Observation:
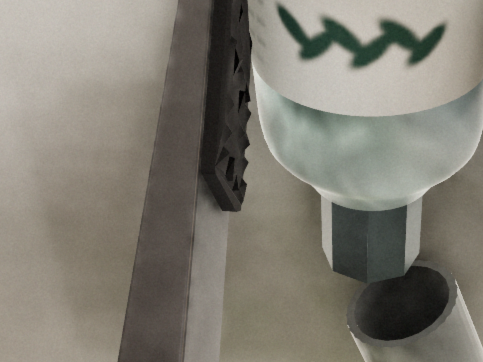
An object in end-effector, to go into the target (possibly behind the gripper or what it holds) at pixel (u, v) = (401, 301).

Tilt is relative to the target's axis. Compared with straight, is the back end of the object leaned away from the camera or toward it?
Toward the camera
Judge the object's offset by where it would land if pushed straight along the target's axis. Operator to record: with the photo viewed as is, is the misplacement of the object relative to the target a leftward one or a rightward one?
Leftward
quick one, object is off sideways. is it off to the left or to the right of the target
to the left
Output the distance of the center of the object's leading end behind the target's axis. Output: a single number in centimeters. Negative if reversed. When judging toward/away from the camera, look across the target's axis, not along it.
+0.08
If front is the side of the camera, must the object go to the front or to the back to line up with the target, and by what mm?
To the front, 0.8 mm.
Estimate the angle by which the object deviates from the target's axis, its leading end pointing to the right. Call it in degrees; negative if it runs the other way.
-19
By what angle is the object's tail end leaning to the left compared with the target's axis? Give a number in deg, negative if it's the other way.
-19
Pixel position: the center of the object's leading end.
(370,250)
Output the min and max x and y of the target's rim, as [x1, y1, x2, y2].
[355, 266, 449, 340]
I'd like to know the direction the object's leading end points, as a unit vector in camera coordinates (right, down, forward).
[0.02, 0.86, 0.50]
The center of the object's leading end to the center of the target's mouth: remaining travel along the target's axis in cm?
1.49 cm
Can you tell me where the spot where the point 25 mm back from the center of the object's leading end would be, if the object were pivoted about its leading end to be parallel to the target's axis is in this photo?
(326,152)
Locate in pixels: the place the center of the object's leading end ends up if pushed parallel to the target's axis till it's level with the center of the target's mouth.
(393,302)
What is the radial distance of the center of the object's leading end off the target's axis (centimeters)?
0.16
